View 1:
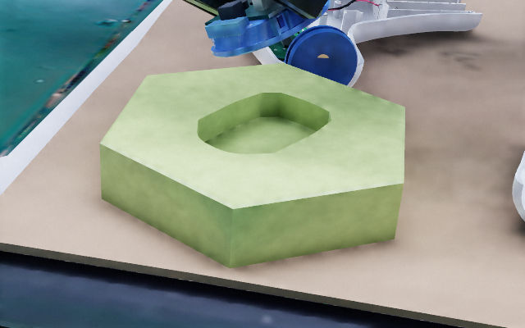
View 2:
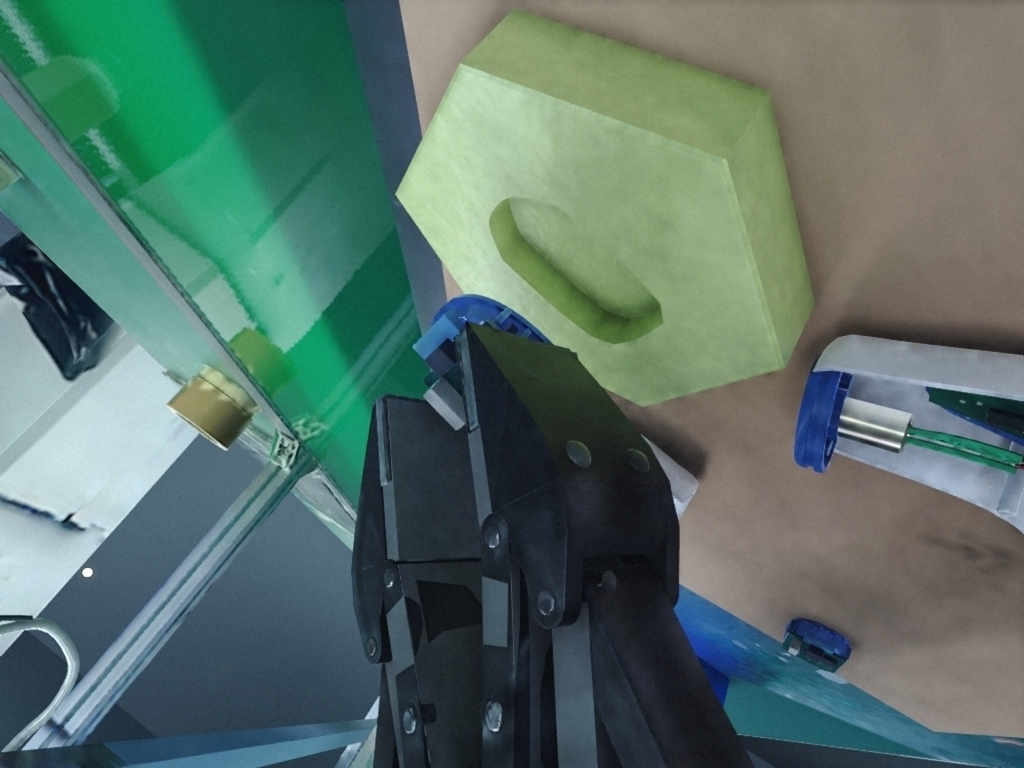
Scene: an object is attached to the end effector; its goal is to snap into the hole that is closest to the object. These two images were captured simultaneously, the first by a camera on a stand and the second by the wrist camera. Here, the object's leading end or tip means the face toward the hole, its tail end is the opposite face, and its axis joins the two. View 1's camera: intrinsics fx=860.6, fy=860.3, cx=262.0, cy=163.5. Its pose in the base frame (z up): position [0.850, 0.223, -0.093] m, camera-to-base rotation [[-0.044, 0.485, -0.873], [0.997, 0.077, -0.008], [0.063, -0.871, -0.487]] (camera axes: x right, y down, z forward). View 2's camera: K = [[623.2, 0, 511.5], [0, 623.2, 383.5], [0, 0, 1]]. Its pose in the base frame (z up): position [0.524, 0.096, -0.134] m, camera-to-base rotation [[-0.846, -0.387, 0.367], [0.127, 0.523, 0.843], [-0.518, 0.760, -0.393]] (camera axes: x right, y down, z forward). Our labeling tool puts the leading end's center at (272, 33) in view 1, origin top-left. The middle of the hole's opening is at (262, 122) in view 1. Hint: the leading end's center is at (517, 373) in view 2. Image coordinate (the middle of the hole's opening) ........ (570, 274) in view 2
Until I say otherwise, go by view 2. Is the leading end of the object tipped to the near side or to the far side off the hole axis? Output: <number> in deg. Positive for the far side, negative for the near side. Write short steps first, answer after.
If it were straight, the object would be seen about 66° from end-on
It's seen about 43° from end-on
Its tail end leans 66 - 43 = 23° to the near side, so its leading end points to the far side
So: 23

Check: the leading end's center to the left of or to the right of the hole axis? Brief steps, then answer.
Leading end at (517, 373), hole at (570, 274)
Gap along the axis ≈ 31.8 mm
Pushed straight in, it lands at (580, 281)
Its miss has a component of 12.1 px right
Scale that way ≈ 3.85 px/mm
Offset = 12.1 / 3.85 = 3.1 mm
So: Right
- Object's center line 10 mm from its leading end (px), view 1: (263, 5)
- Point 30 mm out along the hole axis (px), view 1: (268, 41)
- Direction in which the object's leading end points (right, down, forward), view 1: [0.31, 0.88, 0.36]
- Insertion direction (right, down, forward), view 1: [-0.06, 0.87, 0.49]
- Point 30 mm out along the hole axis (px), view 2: (510, 360)
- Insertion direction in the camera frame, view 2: [0.52, -0.76, 0.39]
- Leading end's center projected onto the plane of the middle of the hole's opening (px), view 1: (266, 119)

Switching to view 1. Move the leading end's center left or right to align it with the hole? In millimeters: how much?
Left, 1.3 mm

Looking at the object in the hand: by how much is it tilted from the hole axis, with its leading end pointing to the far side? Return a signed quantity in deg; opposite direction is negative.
-6

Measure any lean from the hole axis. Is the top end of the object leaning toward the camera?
No
